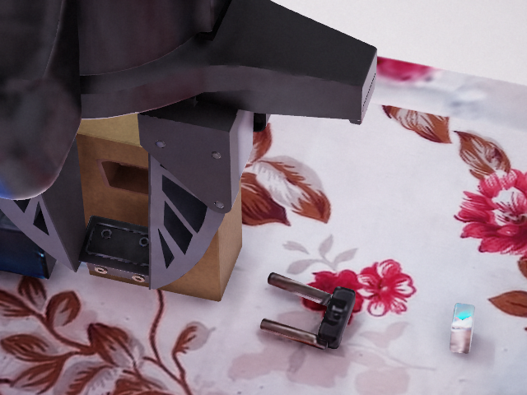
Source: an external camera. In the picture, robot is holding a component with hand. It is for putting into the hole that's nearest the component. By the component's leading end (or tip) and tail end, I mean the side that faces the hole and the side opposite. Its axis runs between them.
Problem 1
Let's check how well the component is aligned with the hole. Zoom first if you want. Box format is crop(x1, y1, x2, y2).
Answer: crop(30, 130, 210, 310)
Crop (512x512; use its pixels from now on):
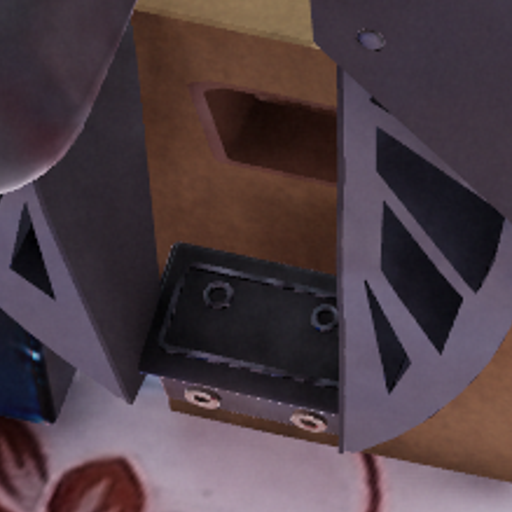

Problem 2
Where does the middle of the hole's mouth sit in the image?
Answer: [324, 145]

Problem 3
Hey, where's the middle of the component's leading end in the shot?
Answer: [294, 281]

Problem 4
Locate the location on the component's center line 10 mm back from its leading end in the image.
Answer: [267, 364]

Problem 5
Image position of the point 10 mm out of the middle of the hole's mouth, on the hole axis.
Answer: [294, 212]

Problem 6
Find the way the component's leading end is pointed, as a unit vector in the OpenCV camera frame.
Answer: [0.26, -0.88, 0.40]

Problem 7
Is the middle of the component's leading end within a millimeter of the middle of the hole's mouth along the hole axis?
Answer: no

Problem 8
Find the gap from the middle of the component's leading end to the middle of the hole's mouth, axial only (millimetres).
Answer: 10.1

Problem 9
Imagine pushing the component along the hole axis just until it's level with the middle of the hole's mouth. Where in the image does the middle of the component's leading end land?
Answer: [325, 214]

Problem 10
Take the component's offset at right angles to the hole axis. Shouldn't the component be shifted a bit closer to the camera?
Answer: Yes

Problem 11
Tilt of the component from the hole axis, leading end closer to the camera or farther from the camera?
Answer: closer

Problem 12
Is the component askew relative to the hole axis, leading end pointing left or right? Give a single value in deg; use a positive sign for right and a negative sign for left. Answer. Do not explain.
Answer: -5.7

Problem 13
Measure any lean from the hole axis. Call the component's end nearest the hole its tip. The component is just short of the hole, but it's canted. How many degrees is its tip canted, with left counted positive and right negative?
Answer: +5.7°

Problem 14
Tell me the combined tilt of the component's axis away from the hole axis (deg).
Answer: 16.8
